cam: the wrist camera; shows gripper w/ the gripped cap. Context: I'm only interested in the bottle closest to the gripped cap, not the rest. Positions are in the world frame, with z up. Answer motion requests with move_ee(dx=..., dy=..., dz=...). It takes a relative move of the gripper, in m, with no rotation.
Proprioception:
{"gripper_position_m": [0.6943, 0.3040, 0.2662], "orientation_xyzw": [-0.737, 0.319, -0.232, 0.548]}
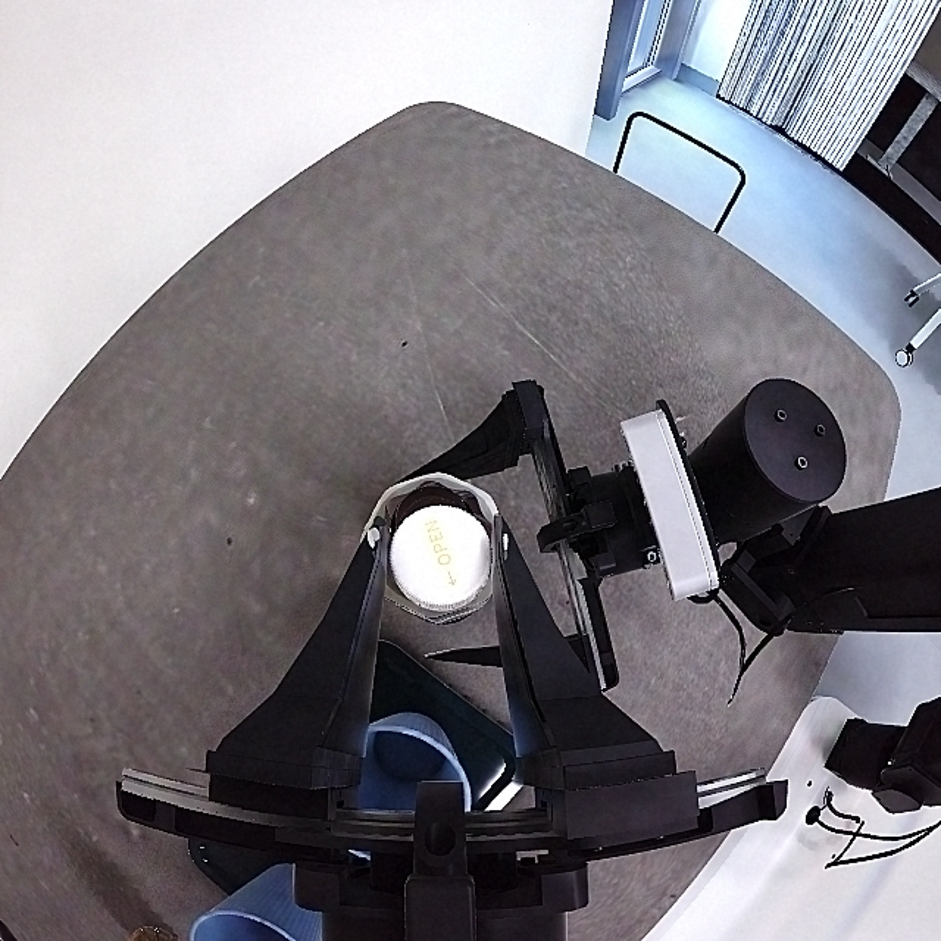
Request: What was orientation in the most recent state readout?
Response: [-0.737, 0.319, -0.232, 0.548]
